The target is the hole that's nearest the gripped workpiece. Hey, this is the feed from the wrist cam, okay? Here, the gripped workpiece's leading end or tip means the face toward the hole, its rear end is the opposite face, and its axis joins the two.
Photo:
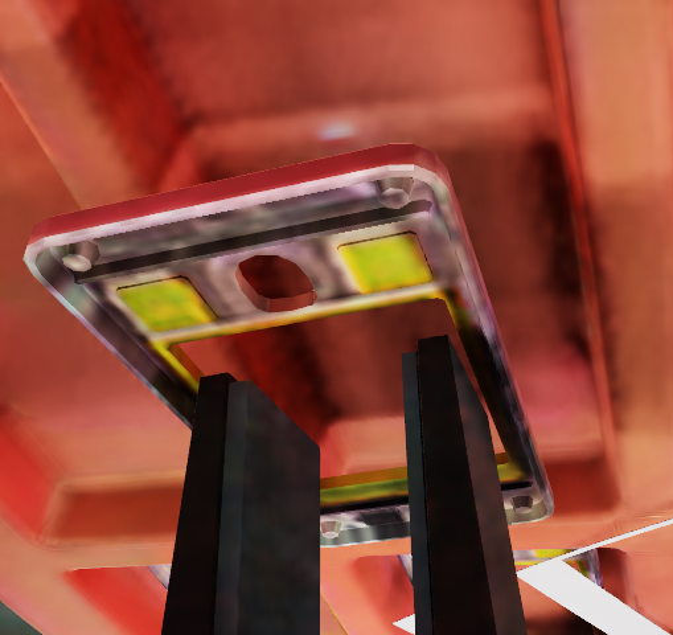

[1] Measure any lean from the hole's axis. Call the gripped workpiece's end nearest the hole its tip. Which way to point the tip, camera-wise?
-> Away from the camera.

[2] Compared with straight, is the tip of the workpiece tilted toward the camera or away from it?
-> The tip is tilted 8° toward the camera.

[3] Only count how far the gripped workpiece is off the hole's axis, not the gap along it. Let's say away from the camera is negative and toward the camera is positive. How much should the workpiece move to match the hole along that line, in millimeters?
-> +3.2 mm

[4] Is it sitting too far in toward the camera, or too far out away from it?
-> Too far out away from it

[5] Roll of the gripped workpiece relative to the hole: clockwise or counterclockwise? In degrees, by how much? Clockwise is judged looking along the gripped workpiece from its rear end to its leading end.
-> 0°

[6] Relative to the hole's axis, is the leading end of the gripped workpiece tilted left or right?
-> left

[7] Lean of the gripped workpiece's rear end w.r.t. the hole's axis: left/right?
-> right
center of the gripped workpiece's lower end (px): (353, 392)
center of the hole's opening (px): (395, 309)
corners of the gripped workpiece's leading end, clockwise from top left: (13, 216), (435, 124), (555, 496), (312, 527)
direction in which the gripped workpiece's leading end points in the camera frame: [-0.03, -0.81, 0.59]
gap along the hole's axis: 16.0 mm
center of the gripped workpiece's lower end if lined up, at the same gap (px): (381, 383)
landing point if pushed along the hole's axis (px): (369, 317)
